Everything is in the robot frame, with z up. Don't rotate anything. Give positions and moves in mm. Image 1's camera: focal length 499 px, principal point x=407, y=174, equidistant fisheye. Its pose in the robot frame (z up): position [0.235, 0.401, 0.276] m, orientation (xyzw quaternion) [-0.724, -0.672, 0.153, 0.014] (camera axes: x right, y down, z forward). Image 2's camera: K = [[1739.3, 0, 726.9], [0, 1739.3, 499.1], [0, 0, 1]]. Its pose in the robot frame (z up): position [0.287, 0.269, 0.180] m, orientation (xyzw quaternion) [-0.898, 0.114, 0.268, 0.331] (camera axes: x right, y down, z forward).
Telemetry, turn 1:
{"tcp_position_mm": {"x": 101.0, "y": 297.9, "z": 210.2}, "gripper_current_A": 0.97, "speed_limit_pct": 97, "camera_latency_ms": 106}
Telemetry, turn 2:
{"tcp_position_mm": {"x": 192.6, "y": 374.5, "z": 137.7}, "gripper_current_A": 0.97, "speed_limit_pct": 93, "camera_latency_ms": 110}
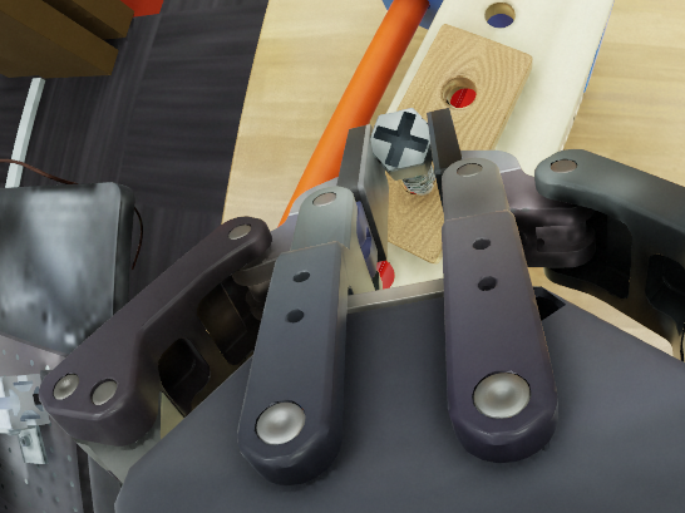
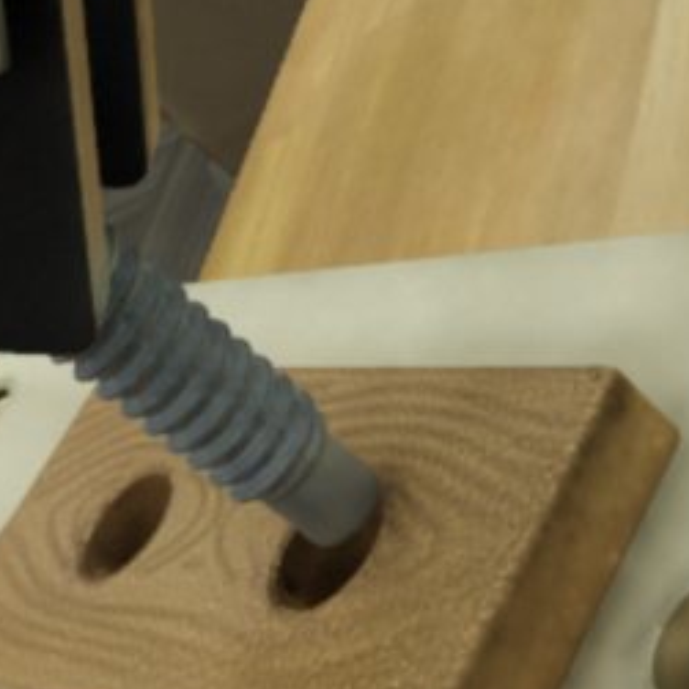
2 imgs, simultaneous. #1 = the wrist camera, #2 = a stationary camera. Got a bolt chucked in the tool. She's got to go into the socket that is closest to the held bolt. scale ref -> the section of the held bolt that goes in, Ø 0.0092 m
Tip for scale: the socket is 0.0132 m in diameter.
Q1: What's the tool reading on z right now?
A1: 137.7
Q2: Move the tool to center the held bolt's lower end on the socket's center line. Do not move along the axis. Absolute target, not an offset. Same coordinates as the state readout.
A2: {"x": 189.2, "y": 372.6, "z": 137.7}
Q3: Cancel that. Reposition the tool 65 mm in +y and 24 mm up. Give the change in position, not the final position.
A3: {"x": 0.0, "y": 65.0, "z": 24.0}
